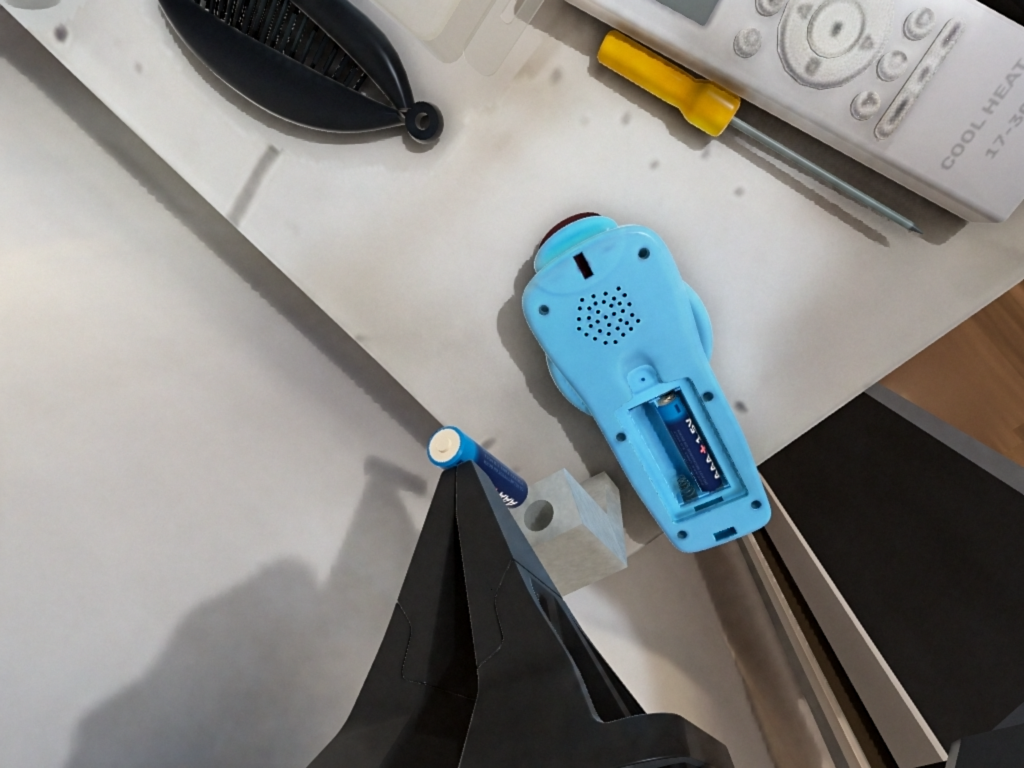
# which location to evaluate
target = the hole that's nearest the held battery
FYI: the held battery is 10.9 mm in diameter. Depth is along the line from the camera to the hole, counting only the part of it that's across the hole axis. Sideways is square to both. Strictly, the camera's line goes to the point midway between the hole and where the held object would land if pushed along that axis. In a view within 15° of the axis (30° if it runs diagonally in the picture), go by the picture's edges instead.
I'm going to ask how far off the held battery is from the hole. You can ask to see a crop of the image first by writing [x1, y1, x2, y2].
[450, 420, 580, 550]
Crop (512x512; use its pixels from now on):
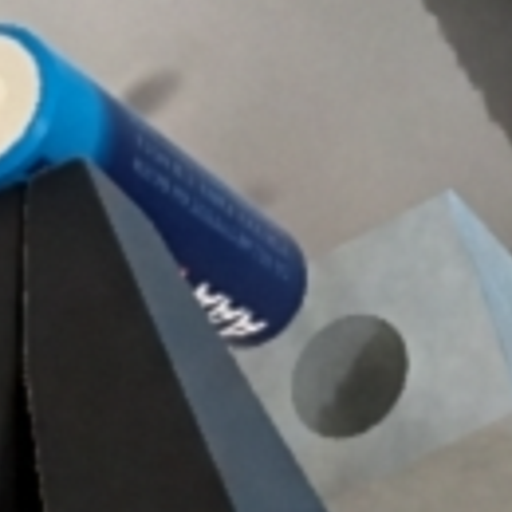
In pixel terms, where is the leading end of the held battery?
(248, 285)
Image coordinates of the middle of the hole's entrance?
(348, 375)
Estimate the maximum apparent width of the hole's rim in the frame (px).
134 px
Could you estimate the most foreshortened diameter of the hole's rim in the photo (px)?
107 px
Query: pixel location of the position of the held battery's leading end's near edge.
(294, 324)
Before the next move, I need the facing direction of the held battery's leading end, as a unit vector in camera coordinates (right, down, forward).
[0.38, 0.43, 0.81]
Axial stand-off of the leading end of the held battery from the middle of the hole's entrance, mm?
23 mm
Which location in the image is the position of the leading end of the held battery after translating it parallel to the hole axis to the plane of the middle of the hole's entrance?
(374, 396)
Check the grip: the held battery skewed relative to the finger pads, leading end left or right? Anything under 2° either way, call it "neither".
neither
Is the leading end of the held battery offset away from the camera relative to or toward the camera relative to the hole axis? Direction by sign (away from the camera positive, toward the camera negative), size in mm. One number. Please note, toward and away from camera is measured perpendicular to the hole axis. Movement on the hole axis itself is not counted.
-4
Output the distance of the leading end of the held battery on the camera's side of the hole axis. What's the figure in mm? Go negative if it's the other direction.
4
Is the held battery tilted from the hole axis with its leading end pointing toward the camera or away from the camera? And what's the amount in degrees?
Away, 13°
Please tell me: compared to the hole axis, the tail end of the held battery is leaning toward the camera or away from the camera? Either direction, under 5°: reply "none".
Toward
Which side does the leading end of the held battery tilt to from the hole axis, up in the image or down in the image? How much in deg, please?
Up, 3°
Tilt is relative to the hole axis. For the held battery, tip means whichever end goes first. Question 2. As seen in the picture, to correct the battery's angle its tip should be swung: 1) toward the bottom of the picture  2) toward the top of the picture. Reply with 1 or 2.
1
